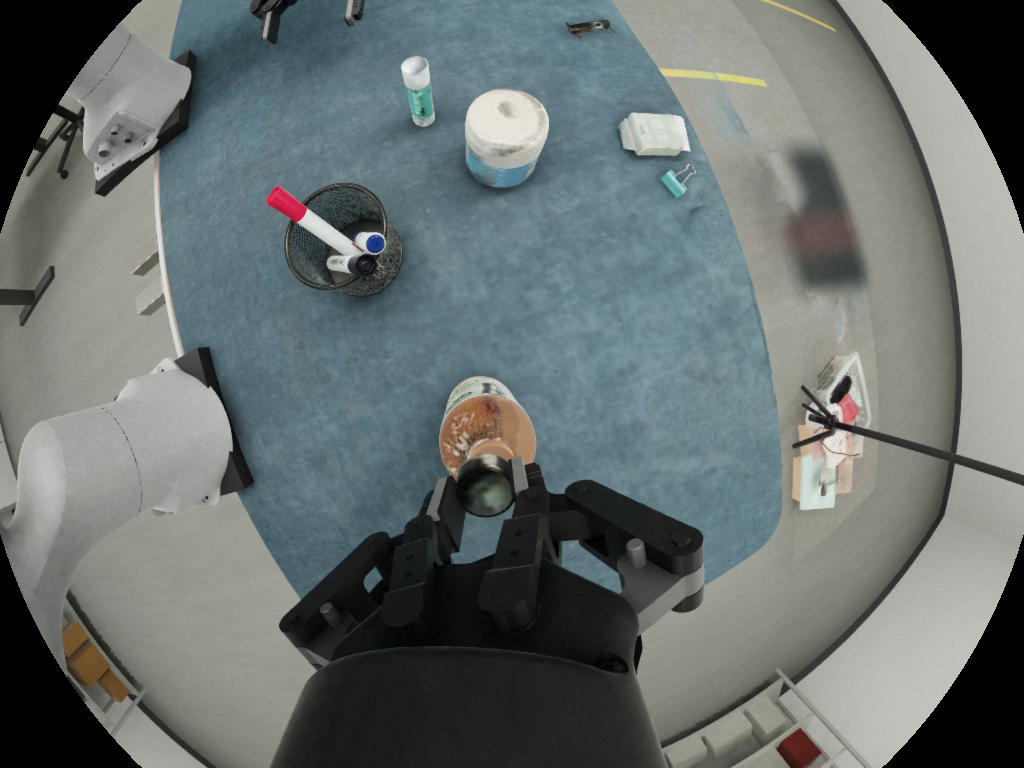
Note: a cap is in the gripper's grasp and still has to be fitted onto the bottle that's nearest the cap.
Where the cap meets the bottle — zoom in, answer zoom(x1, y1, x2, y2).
zoom(430, 430, 530, 530)
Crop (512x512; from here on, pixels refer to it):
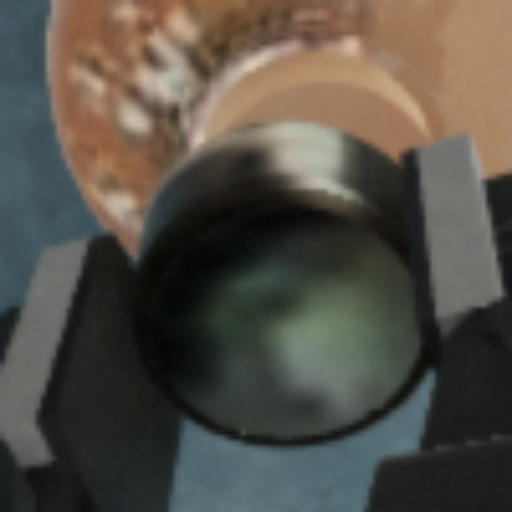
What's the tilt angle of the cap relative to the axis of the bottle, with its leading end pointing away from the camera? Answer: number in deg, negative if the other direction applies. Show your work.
Leading end at [288, 252]
10 mm back along its center line: [289, 304]
If it were straight, that would be at [294, 291]
The difference has a component of 12.8 px away from the camera
At about 9.55 px/mm, that's 12.8 / 9.55 = 1.3 mm
Its back end leans asin(1.3 / 10) = 7° that way, so its leading end points towards the camera
=> -7
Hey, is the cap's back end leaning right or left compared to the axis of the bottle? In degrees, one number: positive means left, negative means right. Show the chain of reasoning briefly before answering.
Leading end at [288, 252]
10 mm back along its center line: [289, 304]
If it were straight, that would be at [294, 291]
The difference has a component of 6.9 px left
At about 10.51 px/mm, that's 6.9 / 10.51 = 0.7 mm
Its back end leans asin(0.7 / 10) = 4° that way, so its leading end points right
=> 4
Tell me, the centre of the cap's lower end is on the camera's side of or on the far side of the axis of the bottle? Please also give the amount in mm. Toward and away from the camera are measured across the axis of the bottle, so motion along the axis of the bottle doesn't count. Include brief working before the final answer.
Leading end at [288, 252], bottle at [321, 199]
Gap along the axis ≈ 11.5 mm
Pushed straight on, it lands at [282, 212]
Its miss has a component of 5.8 px away from the camera
Scale that way ≈ 8.78 px/mm
Offset = 5.8 / 8.78 = 0.7 mm
=> Far side, 0.7 mm
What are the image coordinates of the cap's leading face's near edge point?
[263, 119]
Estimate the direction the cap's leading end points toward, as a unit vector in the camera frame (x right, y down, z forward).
[-0.07, -0.26, 0.96]
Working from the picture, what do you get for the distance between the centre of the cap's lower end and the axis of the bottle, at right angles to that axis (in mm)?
4.3 mm
